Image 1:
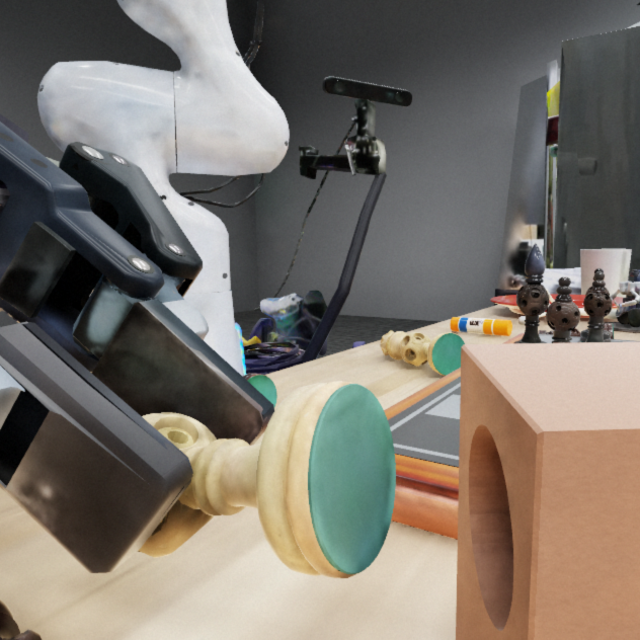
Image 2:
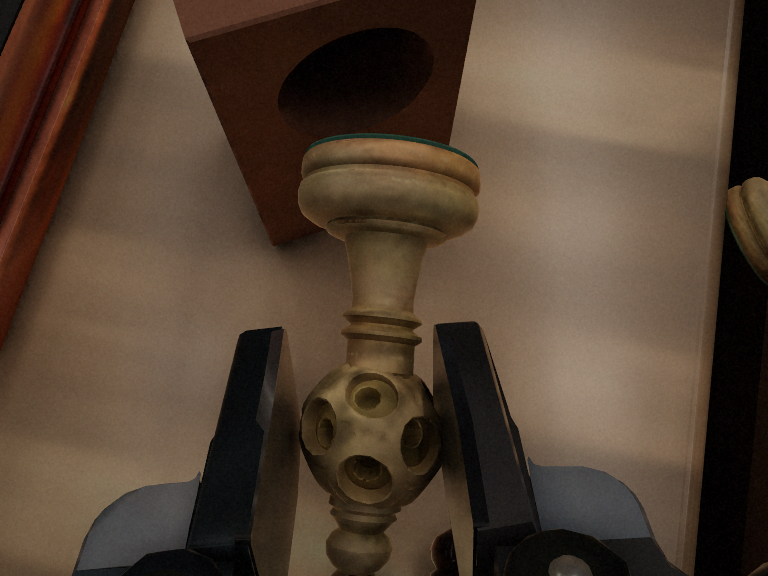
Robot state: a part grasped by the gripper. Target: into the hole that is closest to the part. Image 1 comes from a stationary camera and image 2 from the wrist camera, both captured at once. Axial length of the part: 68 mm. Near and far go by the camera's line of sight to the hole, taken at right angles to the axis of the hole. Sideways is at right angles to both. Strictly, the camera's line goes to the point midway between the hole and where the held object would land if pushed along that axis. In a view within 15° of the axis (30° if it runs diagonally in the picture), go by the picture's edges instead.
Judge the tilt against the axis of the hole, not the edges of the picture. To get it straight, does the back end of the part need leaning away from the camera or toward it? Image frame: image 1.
Toward the camera
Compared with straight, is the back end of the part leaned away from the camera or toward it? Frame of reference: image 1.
Away from the camera
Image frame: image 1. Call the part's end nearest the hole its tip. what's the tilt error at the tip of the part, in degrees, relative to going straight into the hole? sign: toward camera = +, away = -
+25.7°
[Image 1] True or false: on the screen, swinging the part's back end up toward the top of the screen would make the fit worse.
True
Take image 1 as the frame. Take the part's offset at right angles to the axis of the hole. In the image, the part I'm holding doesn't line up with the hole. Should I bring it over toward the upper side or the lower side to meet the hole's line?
lower
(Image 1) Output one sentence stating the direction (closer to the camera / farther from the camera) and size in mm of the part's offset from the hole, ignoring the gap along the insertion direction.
The part is 3.7 mm closer to the camera.
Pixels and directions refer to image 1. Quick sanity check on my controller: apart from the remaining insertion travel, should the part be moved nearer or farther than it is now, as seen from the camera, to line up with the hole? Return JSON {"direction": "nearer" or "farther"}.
{"direction": "farther"}
